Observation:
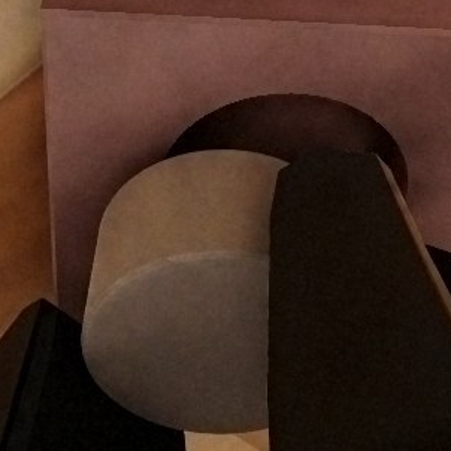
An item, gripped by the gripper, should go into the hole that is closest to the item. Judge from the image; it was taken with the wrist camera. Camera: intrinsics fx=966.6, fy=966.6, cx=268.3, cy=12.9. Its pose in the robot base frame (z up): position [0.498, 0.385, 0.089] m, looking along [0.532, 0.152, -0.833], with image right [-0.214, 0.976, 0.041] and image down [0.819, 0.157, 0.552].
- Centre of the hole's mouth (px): x=283, y=192
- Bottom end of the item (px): x=224, y=241
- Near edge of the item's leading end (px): x=218, y=146
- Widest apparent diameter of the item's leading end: 248 px
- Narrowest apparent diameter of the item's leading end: 176 px
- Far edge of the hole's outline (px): x=284, y=277
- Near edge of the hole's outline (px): x=281, y=93
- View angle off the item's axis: 46.1°
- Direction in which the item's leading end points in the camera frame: [-0.02, -0.54, 0.84]

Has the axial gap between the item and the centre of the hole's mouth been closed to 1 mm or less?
No
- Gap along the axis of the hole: 0.34 cm
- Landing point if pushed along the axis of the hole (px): x=224, y=218

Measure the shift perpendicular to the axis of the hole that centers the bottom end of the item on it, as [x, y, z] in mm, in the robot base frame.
[-5.0, 5.6, 0.0]

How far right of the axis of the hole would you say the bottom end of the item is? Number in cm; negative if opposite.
-0.66

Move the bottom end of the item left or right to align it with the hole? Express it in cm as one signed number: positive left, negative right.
-0.66

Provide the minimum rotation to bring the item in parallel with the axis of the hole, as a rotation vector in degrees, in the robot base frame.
[-1, 0, 0]

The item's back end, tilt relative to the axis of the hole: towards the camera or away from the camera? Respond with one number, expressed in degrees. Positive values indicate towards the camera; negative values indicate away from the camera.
+0.7

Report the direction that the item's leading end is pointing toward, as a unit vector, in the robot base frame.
[0.01, 0.02, -1.00]

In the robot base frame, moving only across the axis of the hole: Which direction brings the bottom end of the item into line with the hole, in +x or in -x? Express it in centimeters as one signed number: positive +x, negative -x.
-0.50

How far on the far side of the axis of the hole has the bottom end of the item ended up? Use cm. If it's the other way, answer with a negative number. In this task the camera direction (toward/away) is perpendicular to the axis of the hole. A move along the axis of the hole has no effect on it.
+0.36

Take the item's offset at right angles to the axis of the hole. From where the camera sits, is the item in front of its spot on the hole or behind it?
behind

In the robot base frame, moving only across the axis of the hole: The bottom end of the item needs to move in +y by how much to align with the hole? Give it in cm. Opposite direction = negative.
+0.56
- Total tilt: 1.4°
